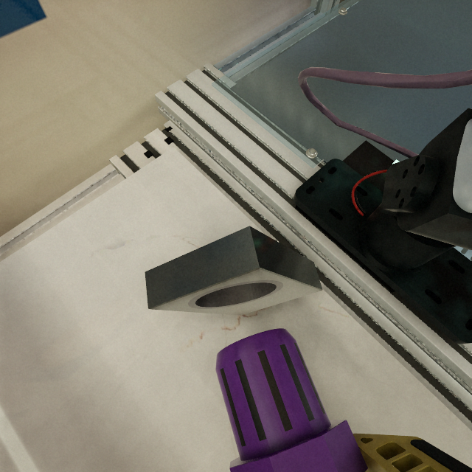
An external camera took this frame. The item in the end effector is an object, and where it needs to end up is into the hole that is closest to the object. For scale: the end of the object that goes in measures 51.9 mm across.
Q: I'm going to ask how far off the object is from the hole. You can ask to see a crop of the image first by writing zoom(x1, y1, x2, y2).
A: zoom(30, 192, 310, 472)
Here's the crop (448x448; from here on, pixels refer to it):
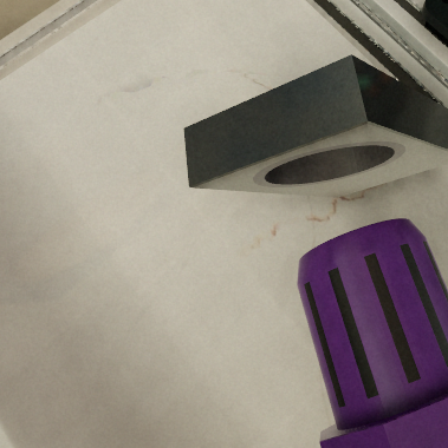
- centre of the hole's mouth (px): (330, 166)
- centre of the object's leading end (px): (355, 242)
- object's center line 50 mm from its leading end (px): (405, 385)
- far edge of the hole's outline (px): (333, 178)
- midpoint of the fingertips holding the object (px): (422, 439)
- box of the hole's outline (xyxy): [264, 145, 394, 184]
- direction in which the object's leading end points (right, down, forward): [-0.32, -0.82, 0.48]
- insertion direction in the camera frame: [-0.20, -0.90, 0.39]
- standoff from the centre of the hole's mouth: 30.4 mm
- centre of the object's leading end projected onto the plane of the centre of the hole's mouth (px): (339, 166)

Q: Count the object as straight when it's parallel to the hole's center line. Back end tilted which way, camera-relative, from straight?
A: Toward the camera.

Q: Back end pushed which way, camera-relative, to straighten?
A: Away from the camera.

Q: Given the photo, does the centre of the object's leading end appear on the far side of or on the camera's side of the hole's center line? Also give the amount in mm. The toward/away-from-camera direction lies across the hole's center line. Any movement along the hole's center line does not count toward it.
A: Unclear from this view: probably between 4.0 mm to the camera's side and 6.0 mm to the far side. A closer look or another angle would help.

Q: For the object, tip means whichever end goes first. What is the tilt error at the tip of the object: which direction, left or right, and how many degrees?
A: Left, 8°

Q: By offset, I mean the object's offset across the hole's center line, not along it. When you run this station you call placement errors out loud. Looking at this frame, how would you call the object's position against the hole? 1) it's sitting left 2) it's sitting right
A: 2
